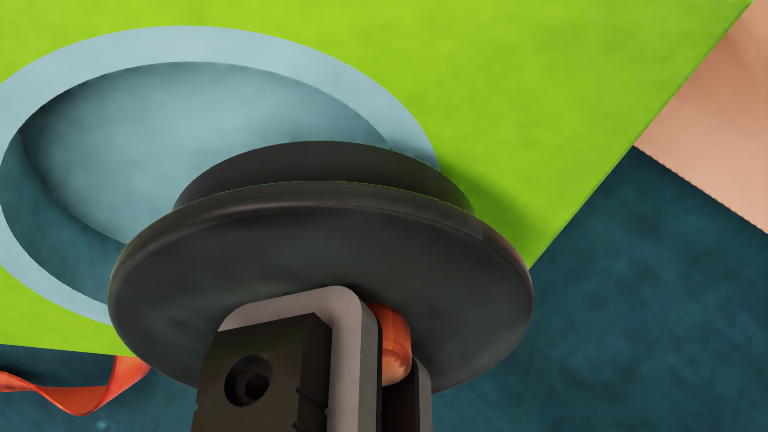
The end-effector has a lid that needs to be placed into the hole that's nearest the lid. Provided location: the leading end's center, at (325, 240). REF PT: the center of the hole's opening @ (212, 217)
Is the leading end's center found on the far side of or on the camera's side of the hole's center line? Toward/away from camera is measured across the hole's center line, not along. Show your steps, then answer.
Leading end at (325, 240), hole at (212, 217)
Gap along the axis ≈ 4.4 mm
Pushed straight in, it lands at (324, 219)
Its miss has a component of 2.6 px away from the camera
Scale that way ≈ 3.97 px/mm
Offset = 2.6 / 3.97 = 0.7 mm
So: Far side

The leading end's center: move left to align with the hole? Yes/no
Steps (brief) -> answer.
Leading end at (325, 240), hole at (212, 217)
Gap along the axis ≈ 4.4 mm
Pushed straight in, it lands at (324, 219)
Its miss has a component of 111.8 px right
Scale that way ≈ 6.24 px/mm
Offset = 111.8 / 6.24 = 17.9 mm
So: Yes

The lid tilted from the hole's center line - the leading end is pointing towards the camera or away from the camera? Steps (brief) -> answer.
Leading end at (325, 240)
10 mm back along its center line: (324, 294)
If it were straight, that would be at (329, 292)
The difference has a component of 2.7 px away from the camera
At about 3.76 px/mm, that's 2.7 / 3.76 = 0.7 mm
Its rear end leans asin(0.7 / 10) = 4° that way, so its leading end points towards the camera
So: Towards

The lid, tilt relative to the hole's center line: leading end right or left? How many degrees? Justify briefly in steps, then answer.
Leading end at (325, 240)
10 mm back along its center line: (324, 294)
If it were straight, that would be at (329, 292)
The difference has a component of 3.8 px left
At about 6.56 px/mm, that's 3.8 / 6.56 = 0.6 mm
Its rear end leans asin(0.6 / 10) = 3° that way, so its leading end points right
So: 3 degrees right

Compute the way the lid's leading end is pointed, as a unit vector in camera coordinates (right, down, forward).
[-0.03, -0.81, 0.59]

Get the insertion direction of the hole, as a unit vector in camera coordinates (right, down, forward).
[-0.09, -0.76, 0.64]

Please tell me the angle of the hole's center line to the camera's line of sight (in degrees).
50

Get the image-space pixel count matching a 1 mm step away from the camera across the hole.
4.0
